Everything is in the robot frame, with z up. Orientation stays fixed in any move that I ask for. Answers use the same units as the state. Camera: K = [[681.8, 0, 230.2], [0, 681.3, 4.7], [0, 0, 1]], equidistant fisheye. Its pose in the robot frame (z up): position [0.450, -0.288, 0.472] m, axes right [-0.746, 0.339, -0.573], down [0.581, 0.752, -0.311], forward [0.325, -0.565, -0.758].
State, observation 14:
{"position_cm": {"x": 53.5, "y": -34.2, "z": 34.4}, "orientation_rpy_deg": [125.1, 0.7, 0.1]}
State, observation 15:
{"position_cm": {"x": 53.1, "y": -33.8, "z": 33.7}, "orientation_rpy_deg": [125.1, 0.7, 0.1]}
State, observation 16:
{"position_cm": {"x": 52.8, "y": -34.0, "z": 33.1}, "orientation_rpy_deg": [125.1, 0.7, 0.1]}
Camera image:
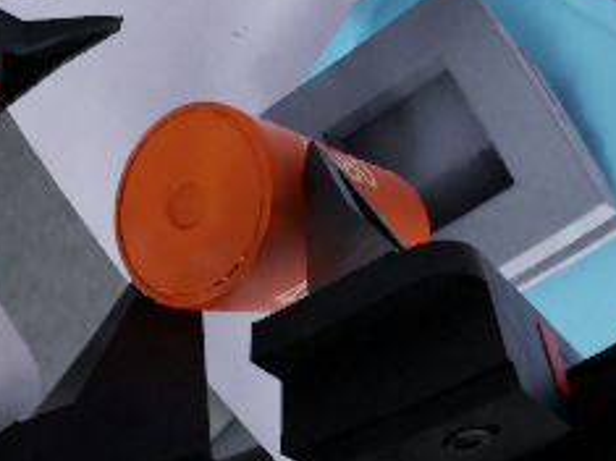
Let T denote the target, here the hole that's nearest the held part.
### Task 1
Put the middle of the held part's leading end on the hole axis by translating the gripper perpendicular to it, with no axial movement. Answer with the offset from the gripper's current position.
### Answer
{"x": -2.4, "y": -1.8, "z": 0.0}
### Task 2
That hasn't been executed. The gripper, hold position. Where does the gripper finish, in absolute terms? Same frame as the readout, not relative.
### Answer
{"x": 52.8, "y": -34.0, "z": 33.1}
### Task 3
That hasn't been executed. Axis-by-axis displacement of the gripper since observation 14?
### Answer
{"x": -0.7, "y": 0.2, "z": -1.3}
